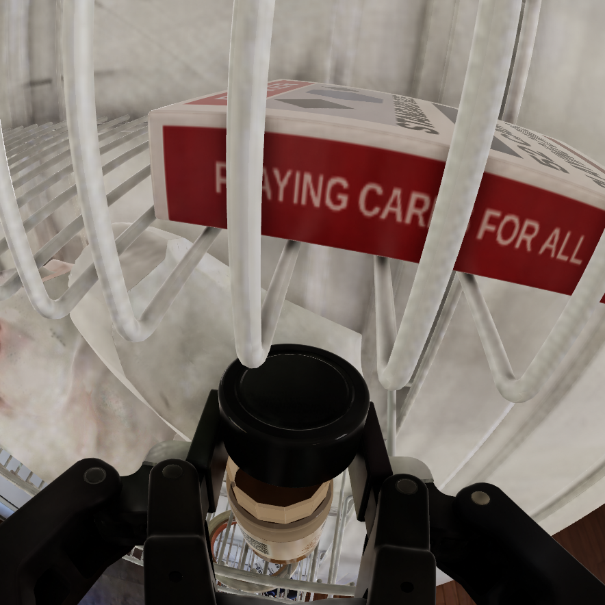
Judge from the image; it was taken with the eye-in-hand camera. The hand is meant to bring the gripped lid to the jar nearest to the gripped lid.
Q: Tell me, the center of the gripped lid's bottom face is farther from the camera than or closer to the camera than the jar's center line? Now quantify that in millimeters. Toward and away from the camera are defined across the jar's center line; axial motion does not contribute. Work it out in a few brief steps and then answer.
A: Lower end at x=291, y=431, jar at x=279, y=461
Gap along the axis ≈ 15.9 mm
Pushed straight on, it lands at x=290, y=453
Its miss has a component of 8.0 px farther from the camera
Scale that way ≈ 2.44 px/mm
Offset = 8.0 / 2.44 = 3.3 mm
Final answer: farther, 3.3 mm
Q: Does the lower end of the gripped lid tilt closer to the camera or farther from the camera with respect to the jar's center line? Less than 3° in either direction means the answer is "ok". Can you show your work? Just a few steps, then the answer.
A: Lower end at x=291, y=431
20 mm back along its center line: x=294, y=386
If it were straight, that would be at x=293, y=395
The difference has a component of 9.8 px farther from the camera
At about 2.77 px/mm, that's 9.8 / 2.77 = 3.5 mm
Its rear end leans asin(3.5 / 20) = 10° that way, so its lower end points closer to the camera
Final answer: closer
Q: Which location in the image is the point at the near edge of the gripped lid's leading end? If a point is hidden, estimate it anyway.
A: x=291, y=488
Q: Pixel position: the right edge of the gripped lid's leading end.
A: x=358, y=433
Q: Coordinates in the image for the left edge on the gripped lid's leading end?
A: x=223, y=426
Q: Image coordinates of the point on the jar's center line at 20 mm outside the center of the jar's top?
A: x=279, y=433
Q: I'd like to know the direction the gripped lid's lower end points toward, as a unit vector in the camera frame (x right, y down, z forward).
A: [-0.12, 0.90, 0.41]
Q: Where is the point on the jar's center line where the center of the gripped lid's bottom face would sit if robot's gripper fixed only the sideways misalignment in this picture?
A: x=279, y=439
